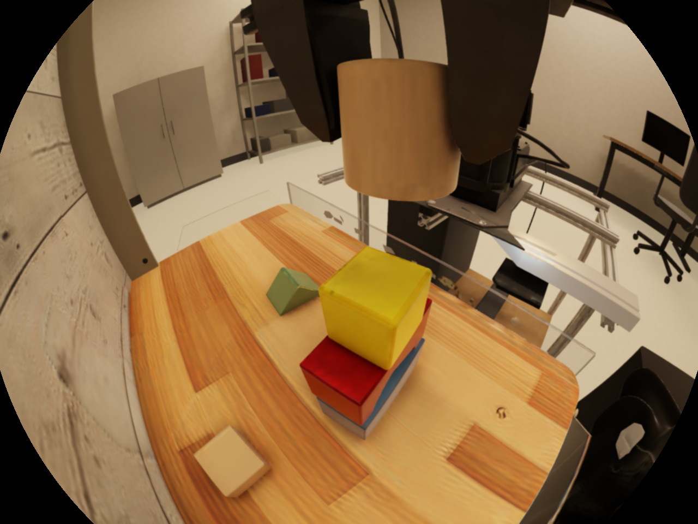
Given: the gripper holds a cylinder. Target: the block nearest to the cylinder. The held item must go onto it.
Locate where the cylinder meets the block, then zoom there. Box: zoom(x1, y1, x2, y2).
zoom(130, 0, 560, 430)
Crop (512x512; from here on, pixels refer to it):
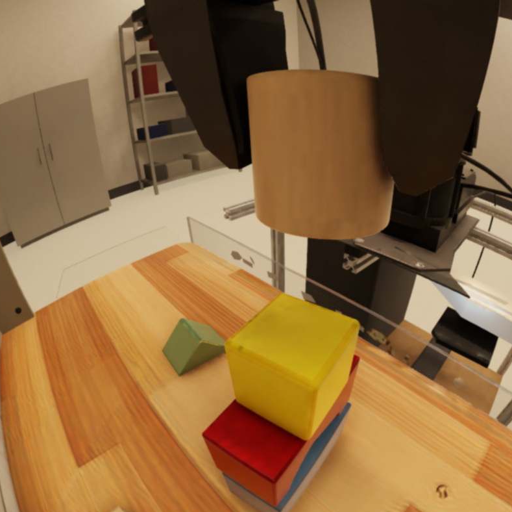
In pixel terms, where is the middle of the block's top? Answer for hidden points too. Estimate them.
[295, 330]
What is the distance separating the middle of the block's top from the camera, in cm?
8.3 cm
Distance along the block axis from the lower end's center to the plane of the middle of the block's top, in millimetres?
34 mm
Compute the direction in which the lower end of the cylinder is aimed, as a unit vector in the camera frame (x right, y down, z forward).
[0.05, 0.78, 0.62]
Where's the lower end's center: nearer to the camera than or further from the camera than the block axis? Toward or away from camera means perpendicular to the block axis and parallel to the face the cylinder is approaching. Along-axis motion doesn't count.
Further
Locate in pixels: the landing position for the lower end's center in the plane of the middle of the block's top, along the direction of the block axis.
[314, 328]
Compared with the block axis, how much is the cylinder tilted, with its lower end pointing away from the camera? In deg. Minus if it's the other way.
0
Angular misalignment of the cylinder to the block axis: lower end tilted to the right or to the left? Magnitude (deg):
0°
